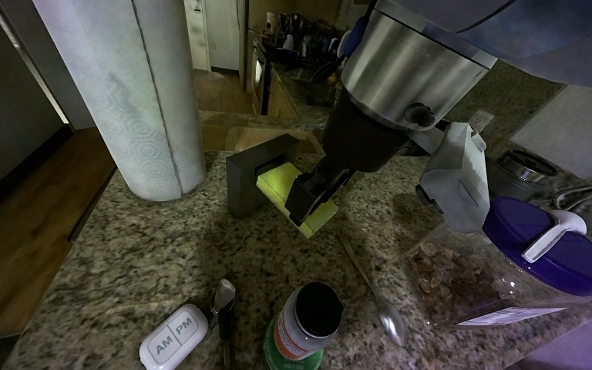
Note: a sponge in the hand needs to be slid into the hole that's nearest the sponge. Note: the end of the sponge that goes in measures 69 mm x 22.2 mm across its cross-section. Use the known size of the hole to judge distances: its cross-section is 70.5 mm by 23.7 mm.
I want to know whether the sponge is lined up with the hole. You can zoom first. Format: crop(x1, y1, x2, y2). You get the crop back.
crop(220, 120, 370, 270)
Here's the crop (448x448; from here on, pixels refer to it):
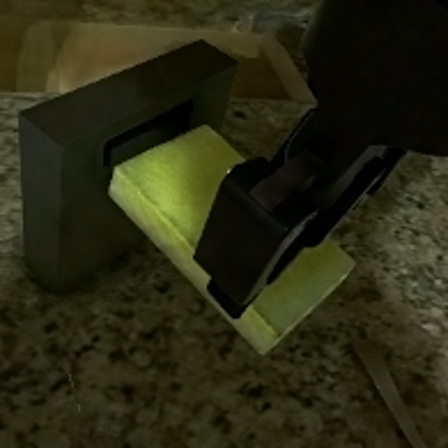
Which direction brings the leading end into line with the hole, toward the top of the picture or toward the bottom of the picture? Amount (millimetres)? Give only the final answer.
up, 6.9 mm
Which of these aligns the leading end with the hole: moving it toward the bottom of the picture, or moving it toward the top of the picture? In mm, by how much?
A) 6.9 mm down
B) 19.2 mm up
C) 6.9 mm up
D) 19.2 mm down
C
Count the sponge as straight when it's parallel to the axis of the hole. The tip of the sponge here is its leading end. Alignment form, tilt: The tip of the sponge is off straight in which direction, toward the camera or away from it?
The tip is off straight by 4° toward the camera.
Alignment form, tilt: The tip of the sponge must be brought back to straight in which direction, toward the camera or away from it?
The tip must be brought back 4° away from the camera.
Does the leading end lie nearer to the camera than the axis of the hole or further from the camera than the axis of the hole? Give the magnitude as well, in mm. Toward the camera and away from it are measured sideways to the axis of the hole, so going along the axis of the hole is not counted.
Unclear from this view: somewhere between 9.0 mm nearer and 3.0 mm further. A closer look or another angle would help.
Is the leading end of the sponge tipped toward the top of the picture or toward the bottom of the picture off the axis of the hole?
up
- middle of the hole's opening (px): (150, 134)
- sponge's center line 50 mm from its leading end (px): (220, 217)
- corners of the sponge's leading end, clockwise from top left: (112, 165), (205, 120), (195, 147), (105, 193)
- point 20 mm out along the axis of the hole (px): (176, 153)
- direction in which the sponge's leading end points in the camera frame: [-0.69, -0.66, 0.29]
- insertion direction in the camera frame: [-0.76, -0.54, 0.35]
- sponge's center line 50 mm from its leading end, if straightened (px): (227, 206)
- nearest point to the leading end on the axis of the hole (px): (169, 148)
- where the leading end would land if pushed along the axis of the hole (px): (138, 141)
